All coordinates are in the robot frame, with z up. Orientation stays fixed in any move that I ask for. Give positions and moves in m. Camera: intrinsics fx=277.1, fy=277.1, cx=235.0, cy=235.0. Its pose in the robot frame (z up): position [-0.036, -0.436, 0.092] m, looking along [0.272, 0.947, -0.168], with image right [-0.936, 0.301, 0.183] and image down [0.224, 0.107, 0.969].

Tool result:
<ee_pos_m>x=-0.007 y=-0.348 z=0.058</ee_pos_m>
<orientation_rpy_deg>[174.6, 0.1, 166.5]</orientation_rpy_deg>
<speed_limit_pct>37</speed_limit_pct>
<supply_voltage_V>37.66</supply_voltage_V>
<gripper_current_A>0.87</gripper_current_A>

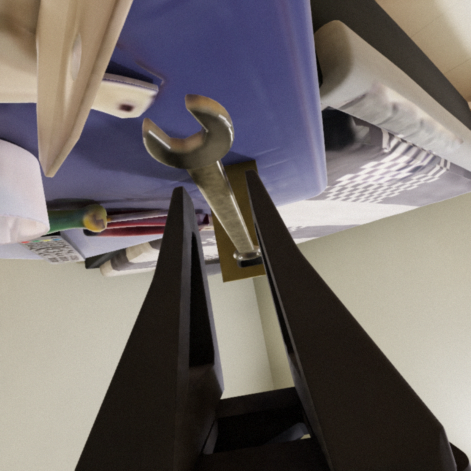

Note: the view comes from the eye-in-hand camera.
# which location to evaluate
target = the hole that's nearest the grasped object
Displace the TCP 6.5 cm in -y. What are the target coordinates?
x=-0.007 y=-0.413 z=0.058
